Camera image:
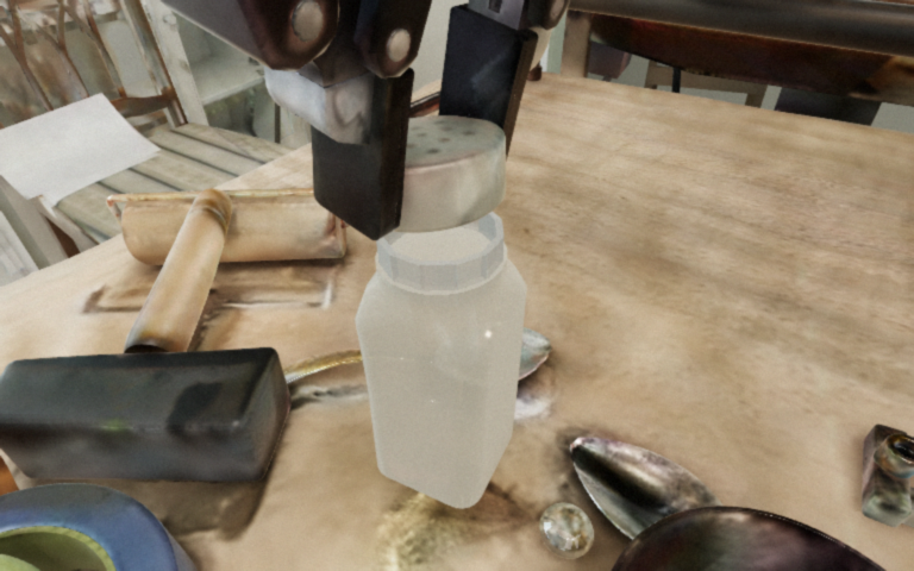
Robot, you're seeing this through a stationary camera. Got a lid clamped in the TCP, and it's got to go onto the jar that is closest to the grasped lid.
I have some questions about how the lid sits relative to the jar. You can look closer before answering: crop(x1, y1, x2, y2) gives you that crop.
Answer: crop(300, 50, 560, 310)
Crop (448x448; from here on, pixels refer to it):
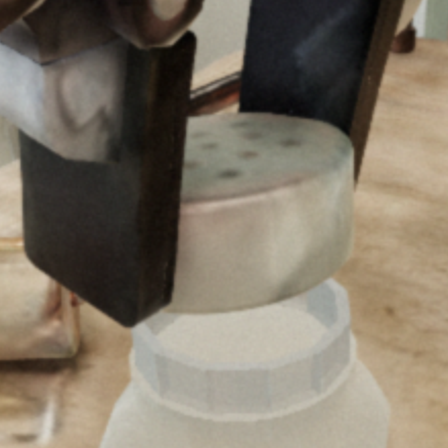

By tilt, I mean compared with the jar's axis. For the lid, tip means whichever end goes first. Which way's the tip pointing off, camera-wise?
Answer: Toward the camera.

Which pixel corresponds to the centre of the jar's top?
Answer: (240, 306)

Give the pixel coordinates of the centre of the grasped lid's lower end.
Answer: (222, 252)

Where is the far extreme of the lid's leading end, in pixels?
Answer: (221, 202)

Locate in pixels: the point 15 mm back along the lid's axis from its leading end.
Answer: (211, 155)

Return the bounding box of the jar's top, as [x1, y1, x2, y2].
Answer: [130, 253, 349, 370]

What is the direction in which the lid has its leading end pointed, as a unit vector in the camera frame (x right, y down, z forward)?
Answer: [0.07, 0.82, 0.56]

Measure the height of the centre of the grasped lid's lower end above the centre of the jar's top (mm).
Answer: 10.3 mm

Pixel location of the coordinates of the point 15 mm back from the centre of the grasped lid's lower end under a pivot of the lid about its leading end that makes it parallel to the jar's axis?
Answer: (217, 158)

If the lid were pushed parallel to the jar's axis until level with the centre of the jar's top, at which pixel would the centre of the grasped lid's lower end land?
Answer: (225, 310)

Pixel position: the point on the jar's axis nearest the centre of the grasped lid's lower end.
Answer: (238, 248)
